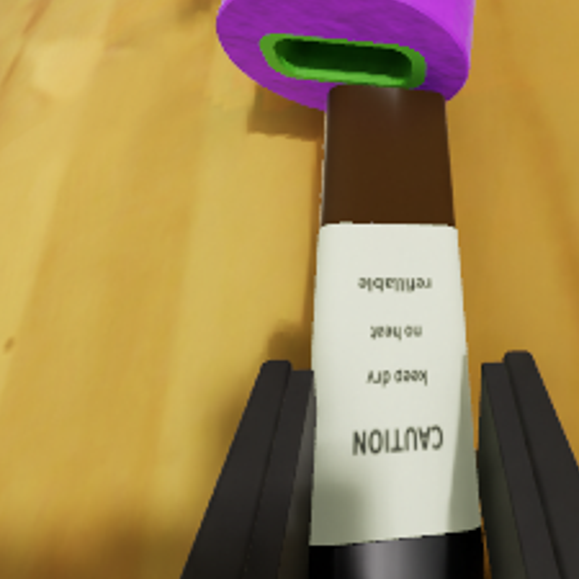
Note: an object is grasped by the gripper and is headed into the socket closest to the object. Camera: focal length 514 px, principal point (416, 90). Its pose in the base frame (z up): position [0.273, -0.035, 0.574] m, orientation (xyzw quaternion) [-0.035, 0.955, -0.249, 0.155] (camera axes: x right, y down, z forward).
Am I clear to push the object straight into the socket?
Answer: No. Tilt the object's tail end 8 degrees to the left and 4 degrees further from the camera, pivoting on its leading end. Turn it 13 degrees anticlockwise, as seen from its tail end. Move the object 0.0097 m to the left and 0.0056 m nearer to the camera. Then push it straight in.

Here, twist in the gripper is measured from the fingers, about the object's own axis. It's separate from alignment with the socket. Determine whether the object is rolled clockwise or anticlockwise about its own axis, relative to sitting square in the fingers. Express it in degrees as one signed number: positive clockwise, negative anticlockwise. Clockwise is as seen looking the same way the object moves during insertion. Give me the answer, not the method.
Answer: 11

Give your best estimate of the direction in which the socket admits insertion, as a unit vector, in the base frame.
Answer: [0.03, -1.00, 0.00]

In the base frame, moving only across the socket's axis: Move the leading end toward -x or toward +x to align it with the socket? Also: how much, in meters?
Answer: +x, 0.0062 m

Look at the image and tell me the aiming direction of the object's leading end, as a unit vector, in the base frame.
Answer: [0.19, -0.98, 0.01]

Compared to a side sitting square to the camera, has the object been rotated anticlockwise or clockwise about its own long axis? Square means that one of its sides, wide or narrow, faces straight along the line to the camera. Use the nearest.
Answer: clockwise

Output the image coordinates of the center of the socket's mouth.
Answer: (343, 63)

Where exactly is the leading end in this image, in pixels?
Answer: (386, 100)

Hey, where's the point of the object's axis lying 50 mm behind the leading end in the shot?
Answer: (390, 382)

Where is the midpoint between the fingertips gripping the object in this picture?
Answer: (399, 423)

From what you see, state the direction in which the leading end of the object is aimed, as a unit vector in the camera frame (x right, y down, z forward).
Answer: [-0.04, -0.86, 0.51]

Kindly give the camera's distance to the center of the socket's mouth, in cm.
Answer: 10.2 cm

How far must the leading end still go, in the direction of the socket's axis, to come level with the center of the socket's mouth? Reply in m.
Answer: 0.0037 m

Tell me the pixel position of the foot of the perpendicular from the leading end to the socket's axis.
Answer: (340, 79)

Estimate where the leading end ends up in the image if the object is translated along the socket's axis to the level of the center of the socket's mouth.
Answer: (388, 85)
